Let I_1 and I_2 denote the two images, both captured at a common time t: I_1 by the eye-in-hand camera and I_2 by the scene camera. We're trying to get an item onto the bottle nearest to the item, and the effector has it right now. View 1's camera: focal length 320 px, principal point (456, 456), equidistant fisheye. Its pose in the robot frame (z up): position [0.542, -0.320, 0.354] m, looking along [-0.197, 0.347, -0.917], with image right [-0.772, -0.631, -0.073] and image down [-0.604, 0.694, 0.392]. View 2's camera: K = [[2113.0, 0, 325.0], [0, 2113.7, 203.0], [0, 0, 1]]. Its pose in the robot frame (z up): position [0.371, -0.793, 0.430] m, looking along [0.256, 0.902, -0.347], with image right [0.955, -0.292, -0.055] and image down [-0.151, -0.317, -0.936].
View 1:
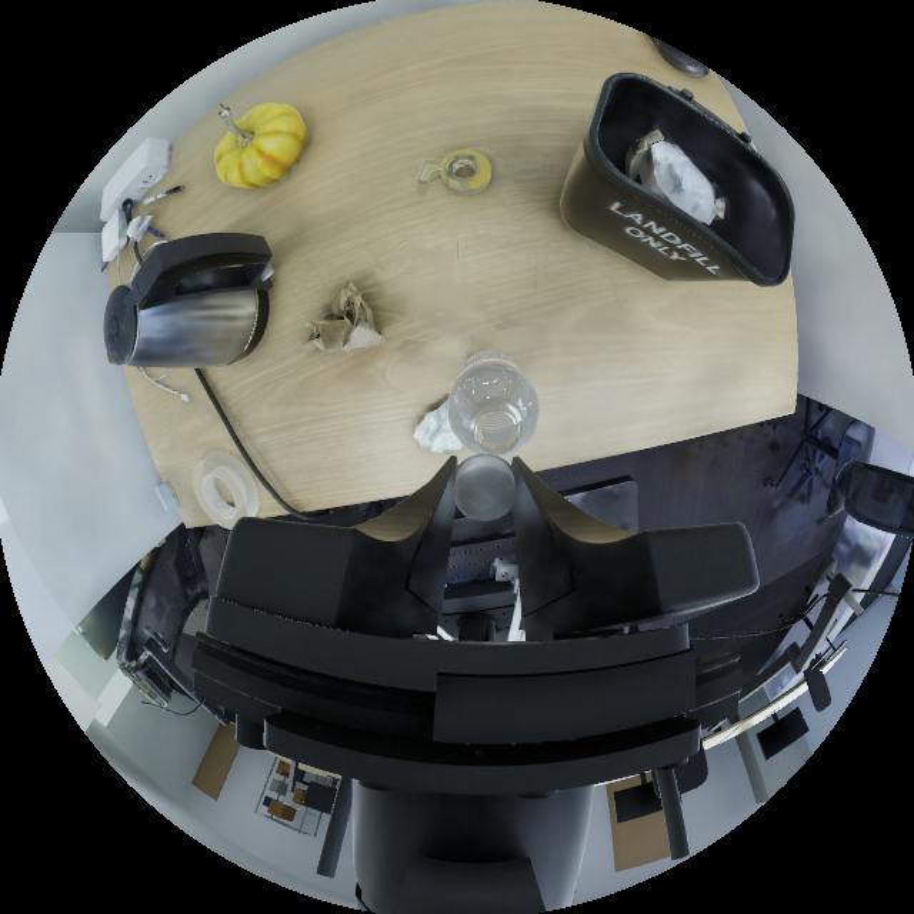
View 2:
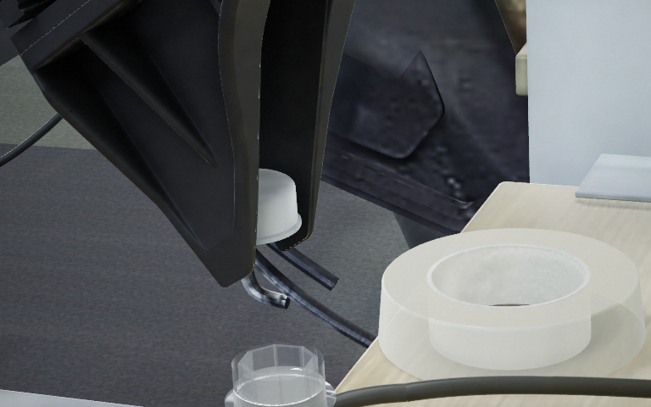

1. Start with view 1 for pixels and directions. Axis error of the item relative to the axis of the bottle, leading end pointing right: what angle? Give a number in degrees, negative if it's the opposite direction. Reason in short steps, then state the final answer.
Leading end at (484, 482)
10 mm back along its center line: (484, 493)
If it were straight, that would be at (484, 493)
The difference has a component of 0.1 px right
At about 2.37 px/mm, that's 0.1 / 2.37 = 0.0 mm
Its tail end leans asin(0.0 / 10) = 0° that way
Answer: 0
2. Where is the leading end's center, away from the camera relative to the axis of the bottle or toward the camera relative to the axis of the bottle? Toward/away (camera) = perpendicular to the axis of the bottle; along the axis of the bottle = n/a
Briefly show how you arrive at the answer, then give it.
View 1: leading end at (484, 482), bottle at (497, 433)
View 2: leading end at (248, 226), bottle at (277, 360)
Let g be the gap along the axis, d the offset away from view 1's camera, and s the offset to the right in view 1
s ≈ -7.7 mm
In view 1 it looks 21.1 mm out along the axis: 0.33 g + 0.94 d + 0.06 s = 21.1
In view 2 it looks 36.8 mm out along the axis: 0.91 g + 0.21 d - 0.36 s = 36.8
Solving: g = 34.9 mm, d = 10.7 mm
Answer: away
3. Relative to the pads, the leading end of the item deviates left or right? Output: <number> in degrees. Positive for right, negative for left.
0
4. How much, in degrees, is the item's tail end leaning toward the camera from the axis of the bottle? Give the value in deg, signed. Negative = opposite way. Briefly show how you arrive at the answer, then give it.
Leading end at (484, 482)
10 mm back along its center line: (484, 493)
If it were straight, that would be at (484, 493)
The difference has a component of 0.4 px toward the camera
At about 2.06 px/mm, that's 0.4 / 2.06 = 0.2 mm
Its tail end leans asin(0.2 / 10) = 1° that way, so its leading end points away from the camera
Answer: 1
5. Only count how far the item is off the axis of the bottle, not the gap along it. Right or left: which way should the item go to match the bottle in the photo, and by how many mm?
Right, 7.7 mm
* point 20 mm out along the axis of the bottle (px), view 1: (498, 447)
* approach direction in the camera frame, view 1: [0.07, -0.39, 0.92]
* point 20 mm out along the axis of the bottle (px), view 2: (272, 292)
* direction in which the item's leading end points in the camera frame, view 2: [0.04, 0.93, 0.36]
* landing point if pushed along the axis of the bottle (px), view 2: (257, 343)
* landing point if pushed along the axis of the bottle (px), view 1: (484, 453)
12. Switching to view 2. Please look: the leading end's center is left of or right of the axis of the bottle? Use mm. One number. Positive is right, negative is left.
-5.3
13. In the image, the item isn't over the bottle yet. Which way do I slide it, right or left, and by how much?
Right, 5.3 mm
